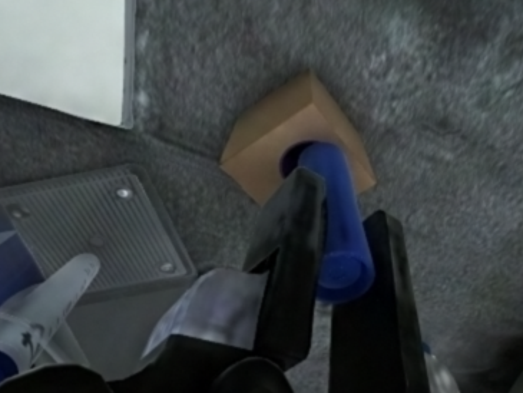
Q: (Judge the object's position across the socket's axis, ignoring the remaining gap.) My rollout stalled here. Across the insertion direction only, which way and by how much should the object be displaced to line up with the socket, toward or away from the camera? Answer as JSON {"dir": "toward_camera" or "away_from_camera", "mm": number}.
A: {"dir": "away_from_camera", "mm": 3}

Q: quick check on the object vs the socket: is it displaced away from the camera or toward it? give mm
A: toward the camera, 3 mm

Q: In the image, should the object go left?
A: Yes

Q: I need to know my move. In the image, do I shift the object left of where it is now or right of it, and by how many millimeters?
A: Left of it, 4 mm
